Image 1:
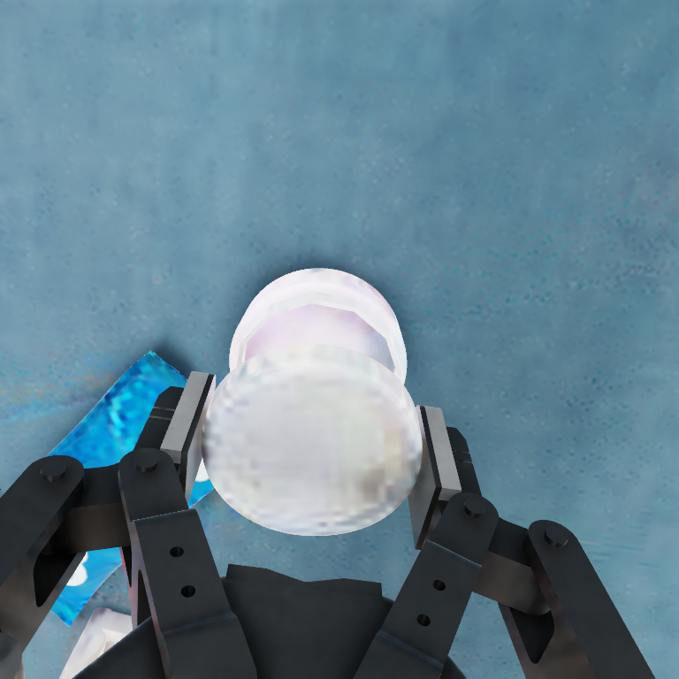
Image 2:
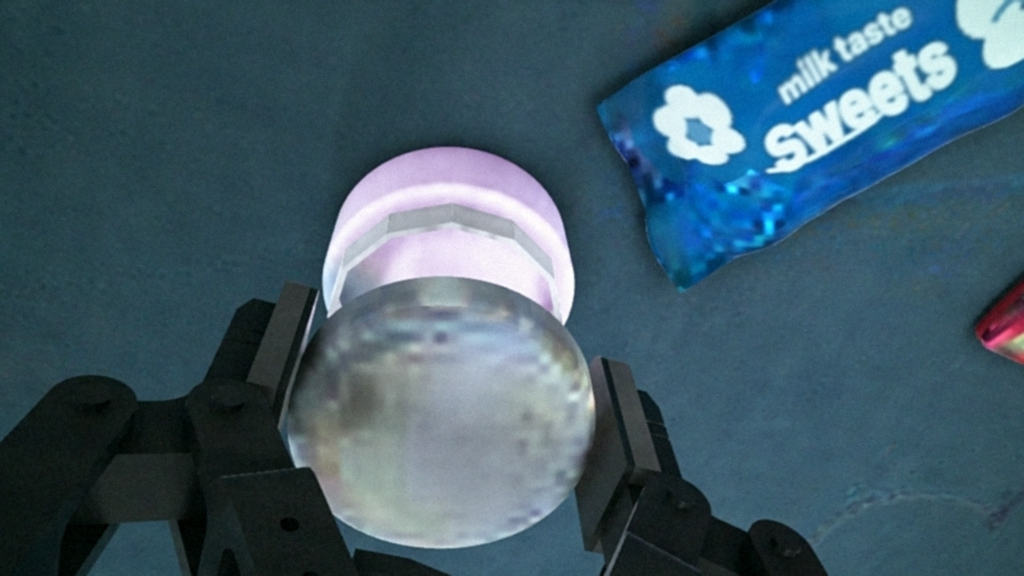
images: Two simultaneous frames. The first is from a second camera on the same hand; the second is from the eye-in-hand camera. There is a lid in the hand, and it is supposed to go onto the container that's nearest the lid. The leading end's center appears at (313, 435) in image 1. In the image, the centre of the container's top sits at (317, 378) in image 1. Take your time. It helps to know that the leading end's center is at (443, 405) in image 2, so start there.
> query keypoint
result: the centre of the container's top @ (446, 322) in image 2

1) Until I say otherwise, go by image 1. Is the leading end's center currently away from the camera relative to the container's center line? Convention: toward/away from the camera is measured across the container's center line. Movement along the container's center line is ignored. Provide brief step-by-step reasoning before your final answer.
Image 1: leading end at (313, 435), container at (317, 378)
Image 2: leading end at (443, 405), container at (446, 322)
Let g be the gap along the axis, d the offset away from image 1's camera, and s the offset to the right in image 1
s ≈ 0.4 mm
In image 1 it looks 16.1 mm out along the axis: 0.44 g + 0.9 d = 16.1
In image 2 it looks 16.8 mm out along the axis: 0.63 g - 0.76 d - 0.14 s = 16.8
Solving: g = 30.4 mm, d = 3.0 mm
Final answer: yes

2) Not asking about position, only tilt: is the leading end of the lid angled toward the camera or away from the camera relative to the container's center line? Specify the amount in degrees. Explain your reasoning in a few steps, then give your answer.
If it were straight, the lid would be seen about 32° from end-on
It's seen about 38° from end-on
Its back end leans 38 - 32 = 6° away from the camera, so its leading end points toward the camera
Final answer: toward, 6°

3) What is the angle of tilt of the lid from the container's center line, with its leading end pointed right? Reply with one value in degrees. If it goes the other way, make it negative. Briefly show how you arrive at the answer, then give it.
Leading end at (313, 435)
10 mm back along its center line: (311, 459)
If it were straight, that would be at (311, 455)
The difference has a component of 0.6 px right
At about 3.76 px/mm, that's 0.6 / 3.76 = 0.2 mm
Its back end leans asin(0.2 / 10) = 1° that way, so its leading end points left
Final answer: -1
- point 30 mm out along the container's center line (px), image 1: (312, 425)
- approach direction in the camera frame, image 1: [0.01, -0.38, 0.92]
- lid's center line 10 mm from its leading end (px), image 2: (443, 437)
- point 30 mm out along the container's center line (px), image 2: (443, 414)
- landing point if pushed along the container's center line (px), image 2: (446, 312)
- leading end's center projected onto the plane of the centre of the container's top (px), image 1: (318, 386)

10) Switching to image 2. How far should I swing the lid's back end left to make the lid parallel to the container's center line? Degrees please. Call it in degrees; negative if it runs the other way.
0
